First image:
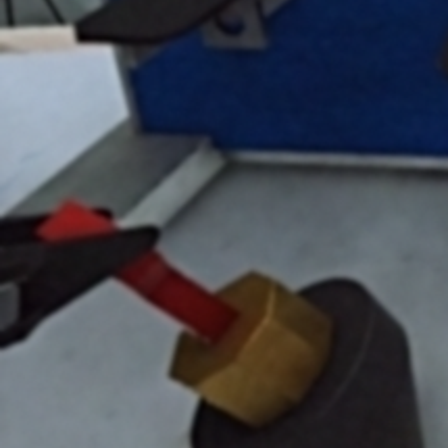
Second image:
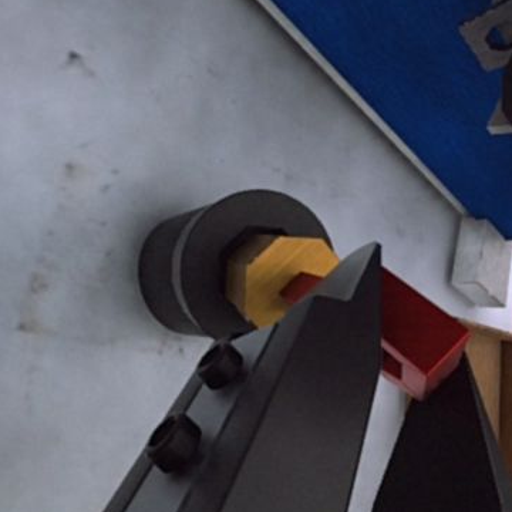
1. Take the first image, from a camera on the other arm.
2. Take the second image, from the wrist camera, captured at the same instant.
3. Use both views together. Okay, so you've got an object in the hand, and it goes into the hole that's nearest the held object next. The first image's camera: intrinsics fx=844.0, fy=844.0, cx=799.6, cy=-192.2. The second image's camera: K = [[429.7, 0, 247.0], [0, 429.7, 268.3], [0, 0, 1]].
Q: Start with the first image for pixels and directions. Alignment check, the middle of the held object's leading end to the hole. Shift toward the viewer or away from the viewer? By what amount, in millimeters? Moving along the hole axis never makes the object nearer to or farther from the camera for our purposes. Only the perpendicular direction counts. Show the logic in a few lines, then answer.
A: The first image: leading end at (285, 367), hole at (283, 365)
The second image: leading end at (269, 279), hole at (262, 271)
Let g be the gap along the axis, d the offset away from the first image's camera, and s the offset downward in the first image
s ≈ -0.1 mm
In the first image it looks -0.8 mm out along the axis: 0.78 g + 0.63 d = -0.8
In the second image it looks 2.9 mm out along the axis: 0.32 g - 0.64 d - 0.7 s = 2.9
Solving: g = 1.8 mm, d = -3.5 mm
Answer: away, 3.5 mm
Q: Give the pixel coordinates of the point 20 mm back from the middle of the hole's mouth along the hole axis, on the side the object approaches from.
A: (248, 334)
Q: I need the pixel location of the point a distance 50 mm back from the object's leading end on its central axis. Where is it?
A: (179, 298)
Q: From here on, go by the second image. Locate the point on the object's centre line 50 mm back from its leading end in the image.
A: (322, 301)
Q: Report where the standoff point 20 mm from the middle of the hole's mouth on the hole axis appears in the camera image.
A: (281, 274)
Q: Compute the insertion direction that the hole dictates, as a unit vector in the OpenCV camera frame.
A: [-0.29, -0.03, 0.96]
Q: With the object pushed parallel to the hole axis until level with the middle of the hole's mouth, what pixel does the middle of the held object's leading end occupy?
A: (267, 279)
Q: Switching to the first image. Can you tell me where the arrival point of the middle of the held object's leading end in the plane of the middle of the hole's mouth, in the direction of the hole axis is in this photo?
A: (288, 370)
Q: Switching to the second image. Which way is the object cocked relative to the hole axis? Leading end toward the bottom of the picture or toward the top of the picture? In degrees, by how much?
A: up, 4°
